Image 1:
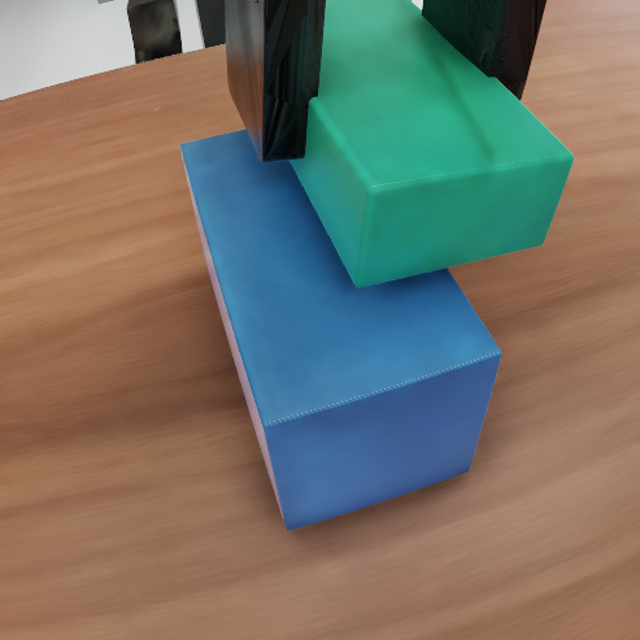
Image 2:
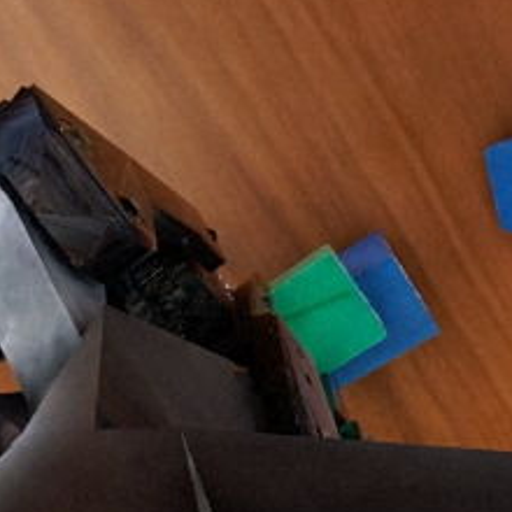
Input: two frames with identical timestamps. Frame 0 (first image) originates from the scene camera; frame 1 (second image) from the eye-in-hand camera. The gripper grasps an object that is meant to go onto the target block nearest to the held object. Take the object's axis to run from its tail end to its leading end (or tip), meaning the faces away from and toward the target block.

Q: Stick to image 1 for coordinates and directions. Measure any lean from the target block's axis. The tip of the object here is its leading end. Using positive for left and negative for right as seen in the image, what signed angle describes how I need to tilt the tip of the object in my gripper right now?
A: -6°

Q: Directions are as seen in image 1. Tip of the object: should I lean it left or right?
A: Right.

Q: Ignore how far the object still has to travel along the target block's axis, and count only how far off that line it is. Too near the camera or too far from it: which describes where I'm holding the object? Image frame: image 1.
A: Too far from it.

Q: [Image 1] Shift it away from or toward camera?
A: Toward

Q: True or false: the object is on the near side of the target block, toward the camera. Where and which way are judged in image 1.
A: False

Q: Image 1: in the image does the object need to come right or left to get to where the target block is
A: left

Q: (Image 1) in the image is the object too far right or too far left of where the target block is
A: too far right

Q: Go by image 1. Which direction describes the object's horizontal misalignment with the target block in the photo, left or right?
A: Right

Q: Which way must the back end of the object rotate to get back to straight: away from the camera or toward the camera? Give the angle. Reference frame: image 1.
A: Away from the camera, 2°

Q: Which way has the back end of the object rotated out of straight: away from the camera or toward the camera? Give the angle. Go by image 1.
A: Toward the camera, 2°

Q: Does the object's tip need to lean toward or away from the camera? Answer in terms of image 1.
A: It needs to lean toward the camera.
